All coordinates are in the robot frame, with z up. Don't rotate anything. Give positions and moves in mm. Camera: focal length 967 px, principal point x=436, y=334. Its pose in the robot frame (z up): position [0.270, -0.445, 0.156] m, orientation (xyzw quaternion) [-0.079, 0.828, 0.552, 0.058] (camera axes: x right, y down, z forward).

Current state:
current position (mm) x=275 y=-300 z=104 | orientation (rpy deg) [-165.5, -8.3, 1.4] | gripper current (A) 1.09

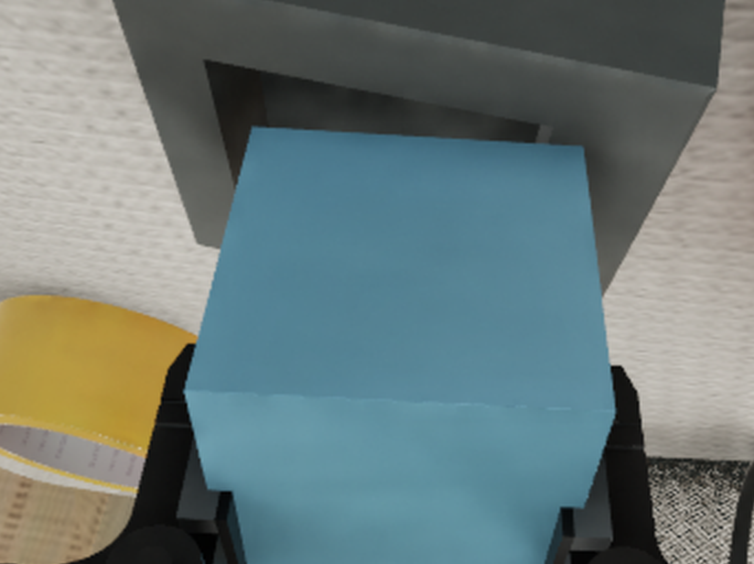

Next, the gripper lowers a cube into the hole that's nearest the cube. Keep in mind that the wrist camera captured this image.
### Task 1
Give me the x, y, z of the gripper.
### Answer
x=275 y=-300 z=104
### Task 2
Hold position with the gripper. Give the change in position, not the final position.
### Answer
x=0 y=0 z=0
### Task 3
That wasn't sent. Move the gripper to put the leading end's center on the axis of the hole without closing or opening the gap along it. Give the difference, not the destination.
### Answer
x=9 y=1 z=0
